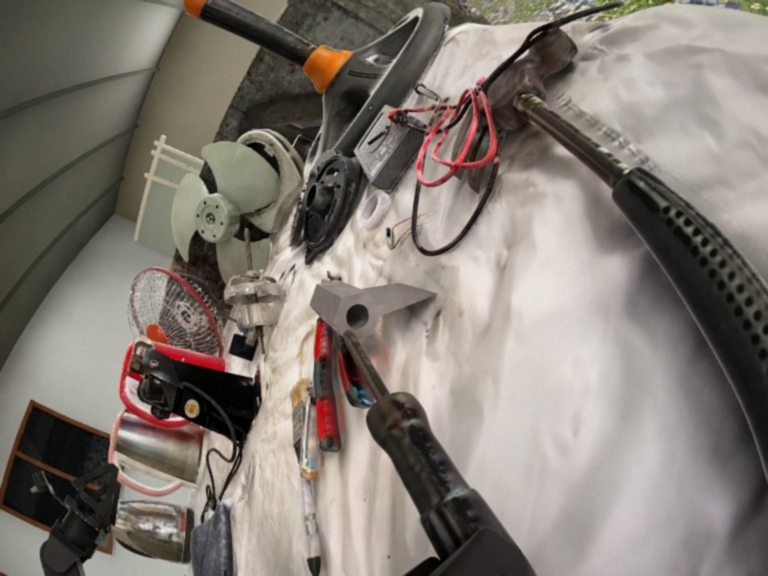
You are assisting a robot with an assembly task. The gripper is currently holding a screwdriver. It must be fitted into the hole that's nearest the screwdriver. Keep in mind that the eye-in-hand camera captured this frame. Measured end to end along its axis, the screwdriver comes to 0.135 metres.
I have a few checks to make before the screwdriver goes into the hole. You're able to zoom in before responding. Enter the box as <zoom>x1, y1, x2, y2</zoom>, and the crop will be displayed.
<zoom>290, 280, 390, 380</zoom>
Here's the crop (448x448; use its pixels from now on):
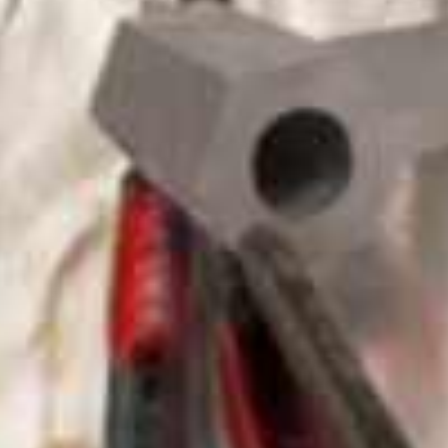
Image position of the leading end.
(249, 227)
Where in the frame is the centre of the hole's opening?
(303, 164)
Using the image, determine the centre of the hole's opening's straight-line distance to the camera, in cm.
16.4 cm
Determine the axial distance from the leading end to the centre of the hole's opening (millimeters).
5.1
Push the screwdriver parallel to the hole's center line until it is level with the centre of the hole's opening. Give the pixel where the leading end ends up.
(233, 215)
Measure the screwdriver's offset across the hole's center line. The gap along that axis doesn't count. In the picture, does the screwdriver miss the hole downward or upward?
It misses downward in the picture.
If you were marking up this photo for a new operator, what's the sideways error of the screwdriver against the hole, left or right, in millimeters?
Left, 8.3 mm
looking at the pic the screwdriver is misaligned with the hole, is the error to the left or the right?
to the left
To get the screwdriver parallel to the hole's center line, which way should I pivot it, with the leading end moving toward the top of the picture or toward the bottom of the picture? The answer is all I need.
Down
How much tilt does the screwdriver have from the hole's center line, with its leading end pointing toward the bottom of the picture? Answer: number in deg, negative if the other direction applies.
-20
